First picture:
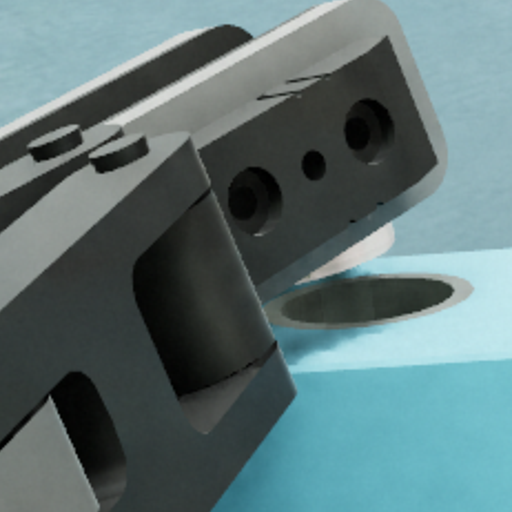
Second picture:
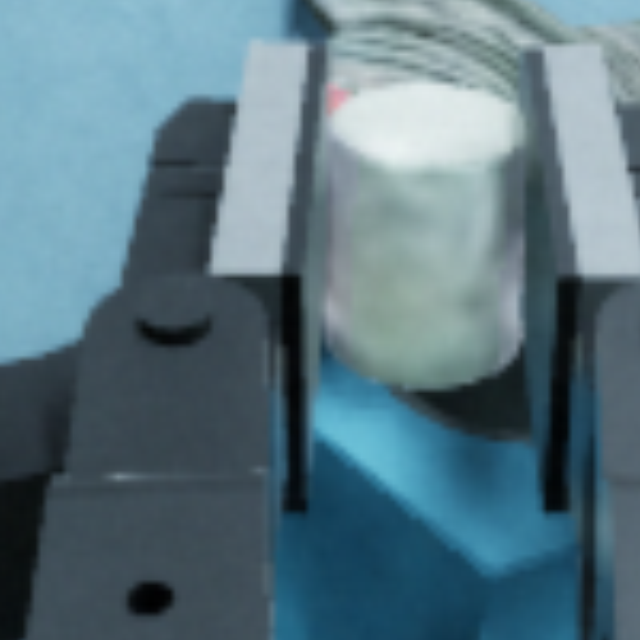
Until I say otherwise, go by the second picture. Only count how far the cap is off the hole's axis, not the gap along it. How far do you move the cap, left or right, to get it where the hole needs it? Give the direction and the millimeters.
7.5 mm right
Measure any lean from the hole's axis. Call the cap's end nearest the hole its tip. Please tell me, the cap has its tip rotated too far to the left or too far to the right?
Too far to the right.
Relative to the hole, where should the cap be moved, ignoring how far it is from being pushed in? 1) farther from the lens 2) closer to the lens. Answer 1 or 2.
1
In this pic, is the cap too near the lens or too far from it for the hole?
Too near
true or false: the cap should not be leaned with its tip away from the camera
true
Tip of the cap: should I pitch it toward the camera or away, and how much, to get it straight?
Toward, 6°
